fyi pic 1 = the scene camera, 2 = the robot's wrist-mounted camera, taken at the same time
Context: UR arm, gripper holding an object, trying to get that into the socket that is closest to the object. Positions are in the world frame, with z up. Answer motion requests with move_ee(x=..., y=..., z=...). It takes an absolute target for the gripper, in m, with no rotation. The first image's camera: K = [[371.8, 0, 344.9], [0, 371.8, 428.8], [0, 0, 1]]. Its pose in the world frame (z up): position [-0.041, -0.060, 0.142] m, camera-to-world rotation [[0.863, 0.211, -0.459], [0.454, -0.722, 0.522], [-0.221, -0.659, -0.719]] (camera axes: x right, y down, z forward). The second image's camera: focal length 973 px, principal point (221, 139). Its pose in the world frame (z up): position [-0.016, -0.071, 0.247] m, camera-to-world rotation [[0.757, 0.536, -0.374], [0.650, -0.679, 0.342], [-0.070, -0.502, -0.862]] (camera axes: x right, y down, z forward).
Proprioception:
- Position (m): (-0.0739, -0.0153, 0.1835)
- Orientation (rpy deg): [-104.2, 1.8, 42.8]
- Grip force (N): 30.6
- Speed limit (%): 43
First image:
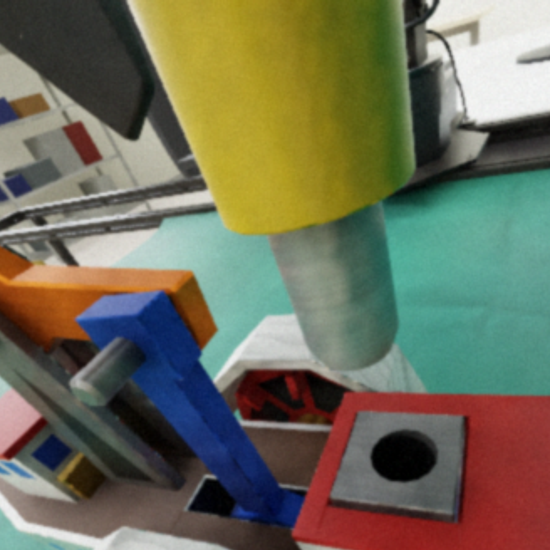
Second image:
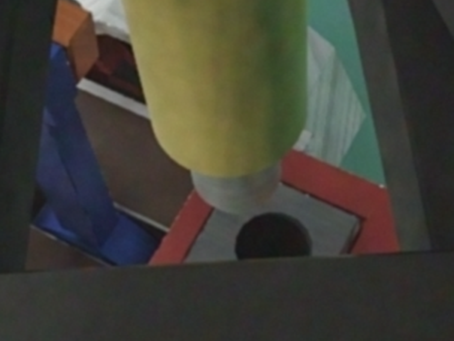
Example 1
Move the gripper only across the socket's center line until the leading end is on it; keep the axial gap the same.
move_ee(x=-0.0721, y=-0.0097, z=0.1835)
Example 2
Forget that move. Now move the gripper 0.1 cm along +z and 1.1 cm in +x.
move_ee(x=-0.0629, y=-0.0153, z=0.1845)
